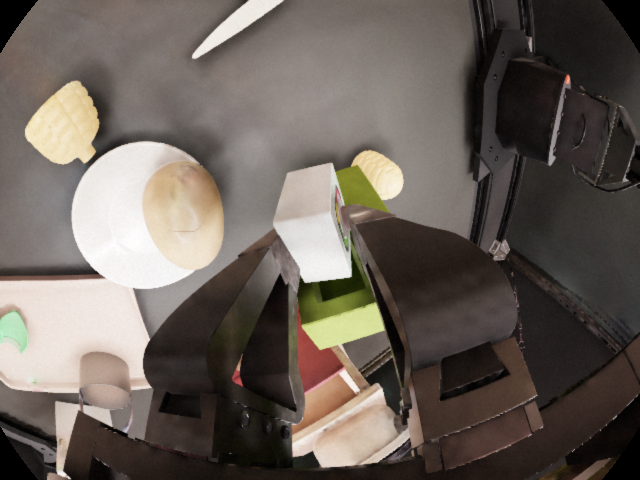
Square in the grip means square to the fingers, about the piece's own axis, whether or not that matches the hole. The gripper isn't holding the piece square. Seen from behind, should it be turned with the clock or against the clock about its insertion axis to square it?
It should be turned against the clock.
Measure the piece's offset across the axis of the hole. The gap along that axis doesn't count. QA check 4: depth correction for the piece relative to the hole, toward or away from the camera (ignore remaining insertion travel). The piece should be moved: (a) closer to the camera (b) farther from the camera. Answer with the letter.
a
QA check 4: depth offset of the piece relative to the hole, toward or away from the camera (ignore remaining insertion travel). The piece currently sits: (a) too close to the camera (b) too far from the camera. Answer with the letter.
b
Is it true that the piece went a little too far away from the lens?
Yes
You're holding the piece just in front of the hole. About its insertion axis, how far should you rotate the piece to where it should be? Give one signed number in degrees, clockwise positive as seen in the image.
-14°
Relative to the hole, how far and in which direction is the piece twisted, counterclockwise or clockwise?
It's twisted 14° clockwise.
